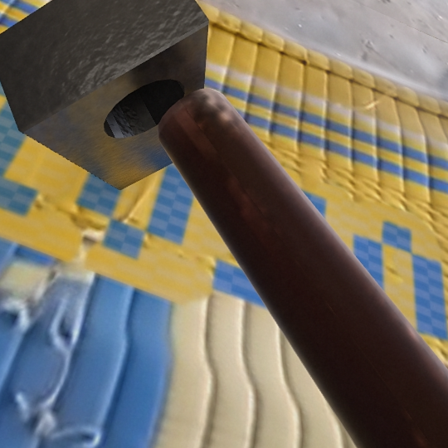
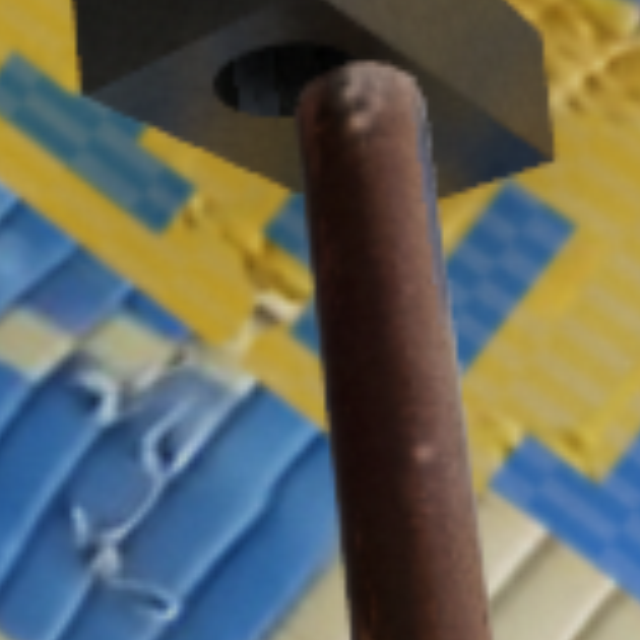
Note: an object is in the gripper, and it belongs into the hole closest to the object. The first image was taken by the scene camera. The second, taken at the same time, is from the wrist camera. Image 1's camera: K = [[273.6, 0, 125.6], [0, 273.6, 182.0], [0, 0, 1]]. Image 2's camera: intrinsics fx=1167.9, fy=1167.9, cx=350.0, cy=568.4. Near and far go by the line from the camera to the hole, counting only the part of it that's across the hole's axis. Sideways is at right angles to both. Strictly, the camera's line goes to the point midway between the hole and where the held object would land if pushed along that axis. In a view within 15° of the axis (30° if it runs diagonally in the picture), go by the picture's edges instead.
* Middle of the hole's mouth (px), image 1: [144, 112]
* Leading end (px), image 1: [186, 114]
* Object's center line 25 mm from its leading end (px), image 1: [237, 184]
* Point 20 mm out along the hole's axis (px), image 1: [176, 171]
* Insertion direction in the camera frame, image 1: [-0.42, -0.87, 0.27]
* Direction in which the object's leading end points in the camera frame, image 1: [-0.45, -0.82, 0.35]
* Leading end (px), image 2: [357, 98]
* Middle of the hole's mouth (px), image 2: [288, 82]
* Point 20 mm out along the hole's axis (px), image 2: [300, 196]
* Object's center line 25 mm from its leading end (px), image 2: [374, 236]
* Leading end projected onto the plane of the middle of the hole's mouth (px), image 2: [354, 68]
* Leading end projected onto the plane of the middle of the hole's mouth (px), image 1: [178, 100]
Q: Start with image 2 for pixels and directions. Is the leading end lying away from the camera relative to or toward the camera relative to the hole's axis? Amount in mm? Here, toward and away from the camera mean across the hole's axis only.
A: 2 mm toward
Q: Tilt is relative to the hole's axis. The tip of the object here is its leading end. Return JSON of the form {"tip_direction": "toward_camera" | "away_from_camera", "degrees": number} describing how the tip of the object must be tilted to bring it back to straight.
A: {"tip_direction": "toward_camera", "degrees": 6}
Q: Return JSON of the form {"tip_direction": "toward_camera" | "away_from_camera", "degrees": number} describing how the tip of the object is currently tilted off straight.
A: {"tip_direction": "away_from_camera", "degrees": 6}
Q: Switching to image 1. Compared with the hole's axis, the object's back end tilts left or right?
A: Right
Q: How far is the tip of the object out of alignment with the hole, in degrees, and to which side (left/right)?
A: 4 degrees, left
